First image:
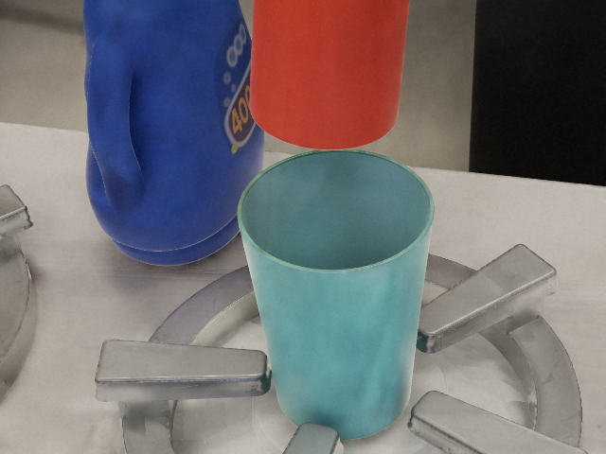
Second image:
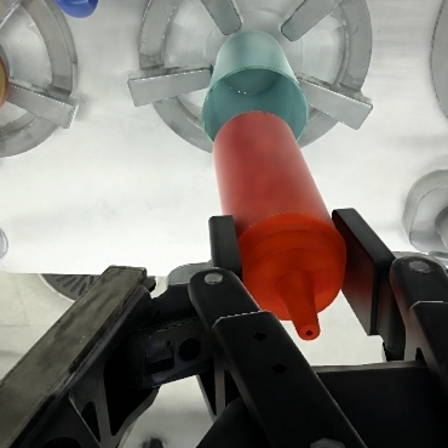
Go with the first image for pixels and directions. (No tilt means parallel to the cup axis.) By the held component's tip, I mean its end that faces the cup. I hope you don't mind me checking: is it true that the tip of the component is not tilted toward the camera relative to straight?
No

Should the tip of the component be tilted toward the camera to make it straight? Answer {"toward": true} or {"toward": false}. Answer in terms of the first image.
{"toward": false}

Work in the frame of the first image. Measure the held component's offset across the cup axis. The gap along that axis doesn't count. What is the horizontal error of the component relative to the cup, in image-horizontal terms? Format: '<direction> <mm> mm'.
left 1.9 mm

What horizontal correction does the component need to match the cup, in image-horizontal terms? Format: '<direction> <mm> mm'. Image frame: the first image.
right 1.9 mm

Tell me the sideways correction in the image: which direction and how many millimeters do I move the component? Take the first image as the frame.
Right, 1.9 mm

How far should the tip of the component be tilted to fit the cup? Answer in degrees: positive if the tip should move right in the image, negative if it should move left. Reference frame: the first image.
+6°

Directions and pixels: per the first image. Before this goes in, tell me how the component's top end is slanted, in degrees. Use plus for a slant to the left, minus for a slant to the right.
-6°

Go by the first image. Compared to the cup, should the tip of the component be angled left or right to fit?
Right.
